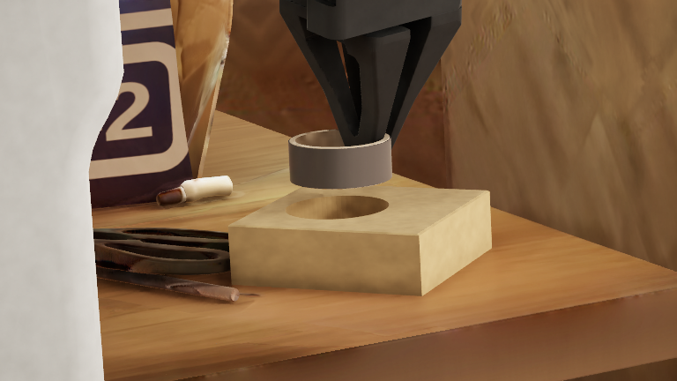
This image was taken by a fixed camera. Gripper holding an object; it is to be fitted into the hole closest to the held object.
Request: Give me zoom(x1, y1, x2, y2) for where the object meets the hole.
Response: zoom(230, 80, 450, 300)
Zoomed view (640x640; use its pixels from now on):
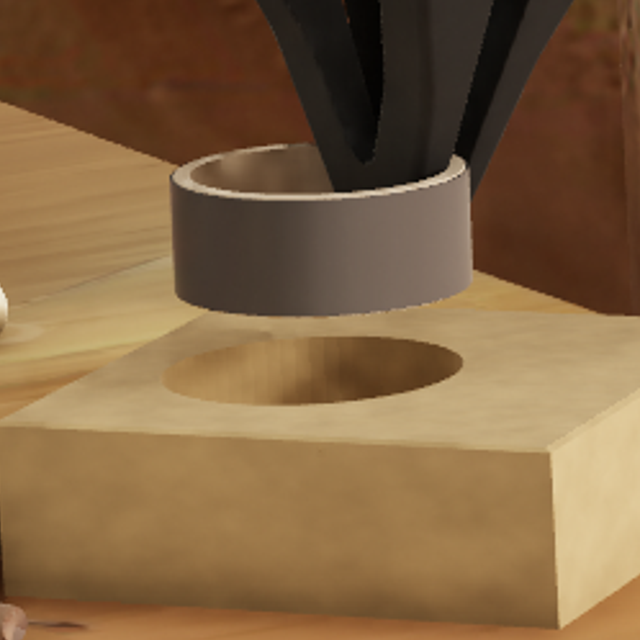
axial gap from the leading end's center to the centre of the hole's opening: 11.1 mm
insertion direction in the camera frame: [0.05, 0.97, 0.22]
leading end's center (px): (323, 287)
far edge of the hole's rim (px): (310, 337)
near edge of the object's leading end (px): (325, 318)
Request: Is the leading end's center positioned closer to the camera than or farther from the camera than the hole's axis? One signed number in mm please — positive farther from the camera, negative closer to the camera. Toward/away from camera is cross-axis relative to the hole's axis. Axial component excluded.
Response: 6.3
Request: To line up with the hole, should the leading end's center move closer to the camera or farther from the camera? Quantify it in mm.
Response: closer, 6.3 mm
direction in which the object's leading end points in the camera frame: [0.04, 0.98, 0.21]
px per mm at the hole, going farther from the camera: 1.5
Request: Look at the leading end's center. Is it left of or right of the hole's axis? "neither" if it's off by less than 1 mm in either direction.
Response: right
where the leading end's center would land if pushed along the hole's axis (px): (327, 359)
